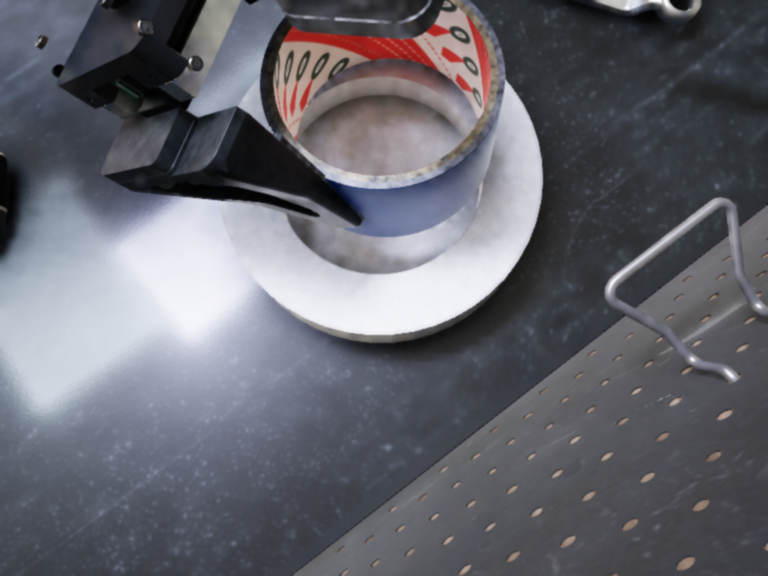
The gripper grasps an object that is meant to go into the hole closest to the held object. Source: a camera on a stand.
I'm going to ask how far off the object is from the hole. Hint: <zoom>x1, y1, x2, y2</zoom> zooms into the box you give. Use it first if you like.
<zoom>130, 0, 530, 400</zoom>
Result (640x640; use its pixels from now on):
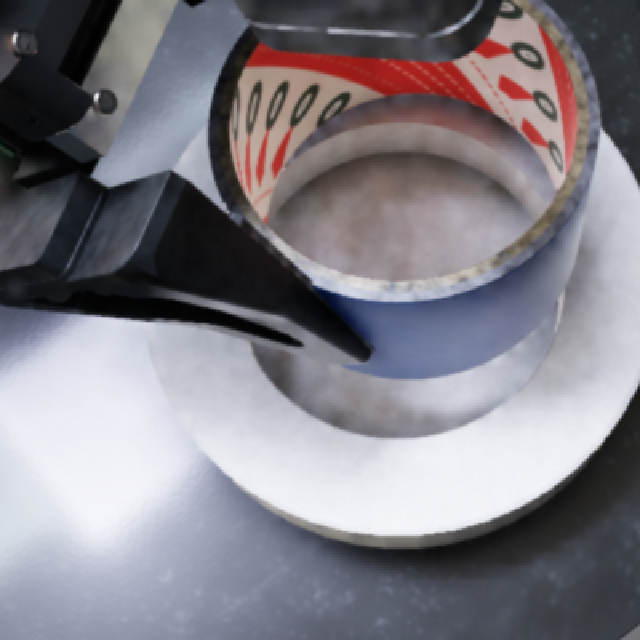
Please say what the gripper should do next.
Tilt the object's back end 5° toward the camera, pivoting on its leading end. Shift the object 4.5 mm left and 11.8 mm toward the camera. Then push it straight in.
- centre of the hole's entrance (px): [398, 276]
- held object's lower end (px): [412, 223]
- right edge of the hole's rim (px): [564, 263]
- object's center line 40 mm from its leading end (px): [404, 139]
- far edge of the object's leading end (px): [401, 77]
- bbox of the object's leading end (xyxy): [247, 77, 579, 380]
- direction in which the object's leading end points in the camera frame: [0.05, 0.26, 0.96]
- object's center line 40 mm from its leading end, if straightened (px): [408, 153]
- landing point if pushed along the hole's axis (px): [413, 231]
